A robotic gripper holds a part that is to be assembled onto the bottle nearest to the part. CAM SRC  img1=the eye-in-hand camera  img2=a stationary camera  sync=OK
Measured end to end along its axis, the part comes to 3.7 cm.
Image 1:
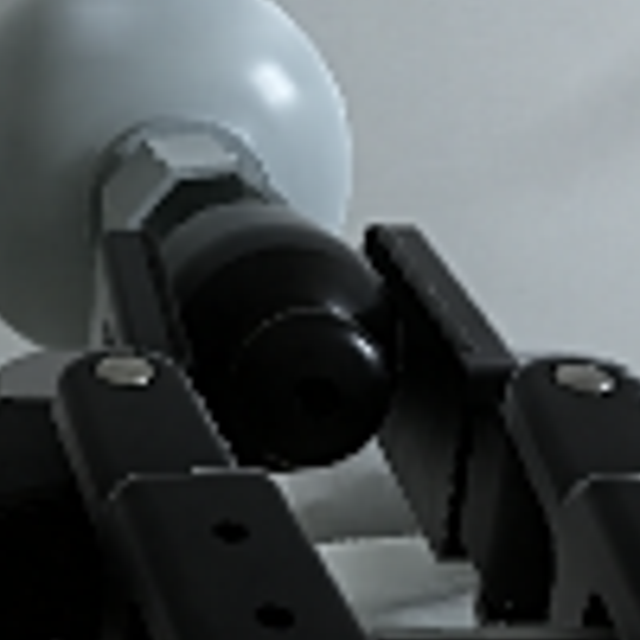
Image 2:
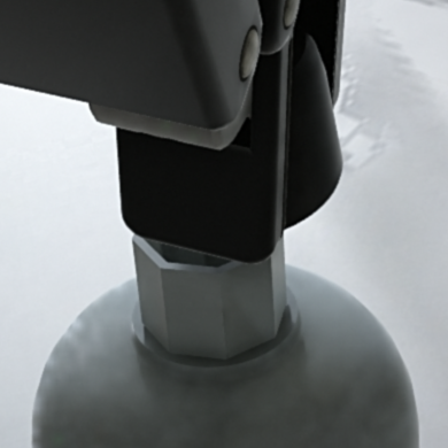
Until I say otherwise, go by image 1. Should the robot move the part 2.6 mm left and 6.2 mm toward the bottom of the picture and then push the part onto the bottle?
Not yet. That move goes the wrong way. Swing the part's back end 6° right and 7° toward the bottom of the picture, pivoting on its leading end. Move the part 2.6 mm left and 6.2 mm toward the top of the picture. Then slide it straight on.
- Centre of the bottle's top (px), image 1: (210, 246)
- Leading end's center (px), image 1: (245, 312)
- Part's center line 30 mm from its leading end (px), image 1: (301, 378)
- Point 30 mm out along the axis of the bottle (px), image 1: (285, 330)
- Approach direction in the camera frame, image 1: [-0.12, -0.22, 0.97]
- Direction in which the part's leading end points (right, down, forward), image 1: [-0.02, -0.10, 1.00]
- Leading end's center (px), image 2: (250, 182)
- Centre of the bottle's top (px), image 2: (207, 228)
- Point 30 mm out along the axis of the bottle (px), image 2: (192, 49)
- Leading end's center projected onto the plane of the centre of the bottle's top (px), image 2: (252, 223)
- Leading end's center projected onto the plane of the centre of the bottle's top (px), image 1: (229, 292)

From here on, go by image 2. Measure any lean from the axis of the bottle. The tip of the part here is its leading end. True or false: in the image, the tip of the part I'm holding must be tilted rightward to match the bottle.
False

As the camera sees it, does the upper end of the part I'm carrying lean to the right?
No
